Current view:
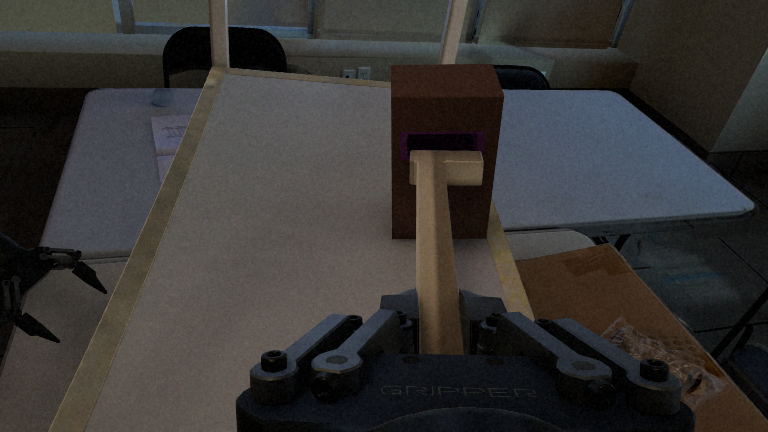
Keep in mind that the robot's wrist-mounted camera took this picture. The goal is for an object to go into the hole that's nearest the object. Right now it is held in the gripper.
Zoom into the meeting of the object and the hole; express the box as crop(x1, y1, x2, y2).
crop(280, 100, 580, 400)
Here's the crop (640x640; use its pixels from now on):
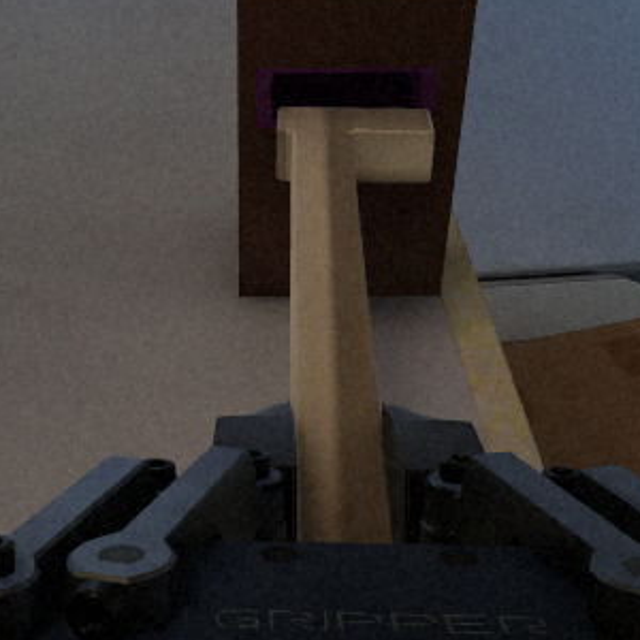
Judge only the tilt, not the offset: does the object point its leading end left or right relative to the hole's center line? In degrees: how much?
1° right
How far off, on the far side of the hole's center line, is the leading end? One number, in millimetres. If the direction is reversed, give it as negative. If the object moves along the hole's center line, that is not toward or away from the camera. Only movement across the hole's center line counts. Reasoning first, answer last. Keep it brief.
Leading end at [352, 132], hole at [345, 98]
Gap along the axis ≈ 13.4 mm
Pushed straight in, it lands at [348, 107]
Its miss has a component of 10.0 px farther from the camera
Scale that way ≈ 2.95 px/mm
Offset = 10.0 / 2.95 = 3.4 mm
Answer: +3.4
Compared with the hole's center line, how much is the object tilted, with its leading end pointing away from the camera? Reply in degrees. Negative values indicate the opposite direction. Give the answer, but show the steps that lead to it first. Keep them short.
Leading end at [352, 132]
50 mm back along its center line: [361, 217]
If it were straight, that would be at [368, 238]
The difference has a component of 20.7 px closer to the camera
At about 3.2 px/mm, that's 20.7 / 3.2 = 6.5 mm
Its back end leans asin(6.5 / 50) = 7° that way, so its leading end points farther from the camera
Answer: +7
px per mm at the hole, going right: 3.5
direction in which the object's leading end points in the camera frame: [0.05, -0.51, 0.86]
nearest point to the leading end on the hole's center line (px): [349, 122]
